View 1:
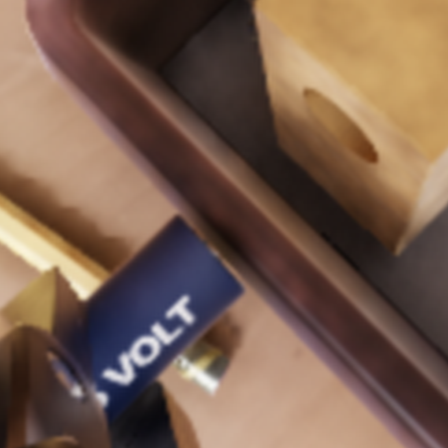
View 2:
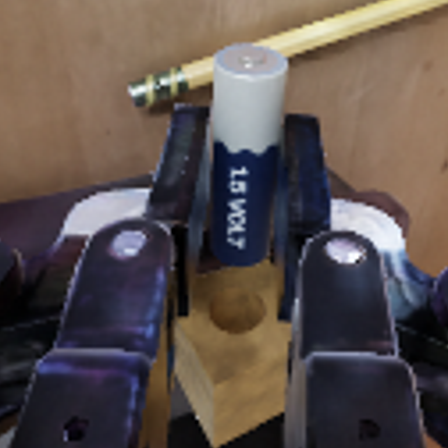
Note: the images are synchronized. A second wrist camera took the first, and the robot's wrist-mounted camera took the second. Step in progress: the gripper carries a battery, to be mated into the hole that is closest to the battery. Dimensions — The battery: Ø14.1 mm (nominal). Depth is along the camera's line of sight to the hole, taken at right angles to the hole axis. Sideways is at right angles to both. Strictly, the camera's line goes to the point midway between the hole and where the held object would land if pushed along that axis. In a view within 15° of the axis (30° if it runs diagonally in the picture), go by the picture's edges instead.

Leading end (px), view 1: (212,250)
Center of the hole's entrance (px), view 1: (339,125)
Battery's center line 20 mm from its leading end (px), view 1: (103,354)
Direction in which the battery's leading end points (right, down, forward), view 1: [0.74, -0.66, 0.14]
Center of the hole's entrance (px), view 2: (237,309)
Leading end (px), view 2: (241,246)
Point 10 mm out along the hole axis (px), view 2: (238,284)
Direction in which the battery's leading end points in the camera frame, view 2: [-0.11, 0.81, 0.57]
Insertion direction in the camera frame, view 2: [-0.11, 0.79, 0.60]
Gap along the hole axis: 26 mm
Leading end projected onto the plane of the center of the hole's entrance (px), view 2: (238,314)
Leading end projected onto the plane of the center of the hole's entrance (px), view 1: (342,124)
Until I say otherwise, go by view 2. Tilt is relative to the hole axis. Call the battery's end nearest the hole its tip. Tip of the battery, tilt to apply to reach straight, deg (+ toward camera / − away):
-2.3°
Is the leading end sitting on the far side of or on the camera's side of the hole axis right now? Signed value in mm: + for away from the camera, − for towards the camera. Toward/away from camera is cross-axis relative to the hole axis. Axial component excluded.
-2
